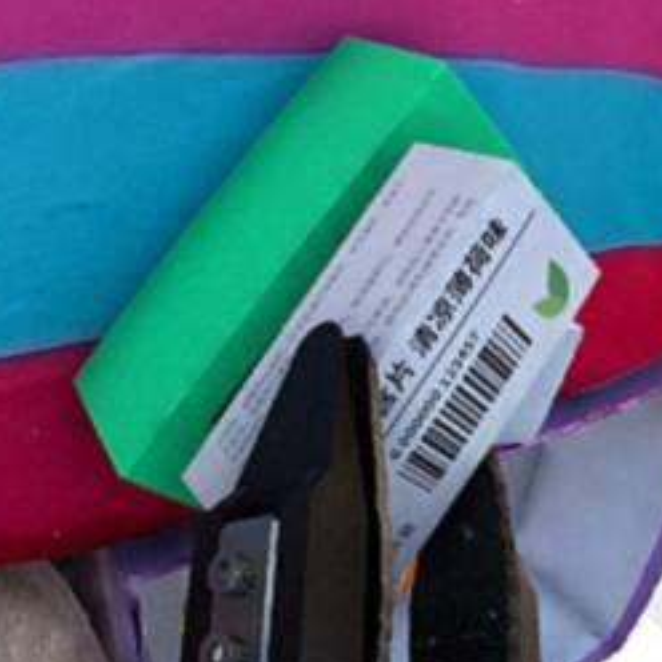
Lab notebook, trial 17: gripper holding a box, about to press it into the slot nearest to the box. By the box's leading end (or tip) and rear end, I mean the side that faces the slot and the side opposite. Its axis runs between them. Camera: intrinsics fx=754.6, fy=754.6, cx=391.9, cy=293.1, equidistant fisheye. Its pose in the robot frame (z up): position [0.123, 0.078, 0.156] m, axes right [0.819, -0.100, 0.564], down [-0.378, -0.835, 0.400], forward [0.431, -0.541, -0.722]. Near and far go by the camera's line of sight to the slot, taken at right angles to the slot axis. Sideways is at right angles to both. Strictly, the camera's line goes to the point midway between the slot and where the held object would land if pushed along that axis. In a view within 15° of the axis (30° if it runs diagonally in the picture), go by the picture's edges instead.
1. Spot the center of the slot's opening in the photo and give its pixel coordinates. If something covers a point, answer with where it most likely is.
[358, 332]
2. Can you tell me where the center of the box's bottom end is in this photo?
[356, 350]
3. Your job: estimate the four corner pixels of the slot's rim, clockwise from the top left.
[423, 147], [501, 237], [303, 490], [195, 440]
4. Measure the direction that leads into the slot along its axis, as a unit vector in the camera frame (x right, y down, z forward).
[-0.56, -0.40, 0.72]
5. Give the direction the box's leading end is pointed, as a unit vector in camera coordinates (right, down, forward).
[-0.58, -0.27, 0.77]
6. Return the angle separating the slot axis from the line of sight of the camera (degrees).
44°
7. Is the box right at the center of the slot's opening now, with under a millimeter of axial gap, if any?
no
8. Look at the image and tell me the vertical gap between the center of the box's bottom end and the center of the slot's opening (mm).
14.6 mm
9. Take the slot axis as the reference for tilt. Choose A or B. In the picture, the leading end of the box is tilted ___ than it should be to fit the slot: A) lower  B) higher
A
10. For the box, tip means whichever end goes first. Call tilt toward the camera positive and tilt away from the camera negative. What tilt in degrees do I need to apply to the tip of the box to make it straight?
+5°
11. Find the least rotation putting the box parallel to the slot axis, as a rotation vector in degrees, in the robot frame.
[8, -2, 0]
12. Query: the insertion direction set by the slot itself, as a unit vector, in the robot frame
[0.00, 0.00, -1.00]
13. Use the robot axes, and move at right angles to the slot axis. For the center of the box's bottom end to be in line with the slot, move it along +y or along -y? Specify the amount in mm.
-y, 8.0 mm
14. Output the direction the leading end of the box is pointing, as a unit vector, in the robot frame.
[-0.04, -0.14, -0.99]
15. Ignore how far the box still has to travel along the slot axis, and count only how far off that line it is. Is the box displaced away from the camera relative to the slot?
No
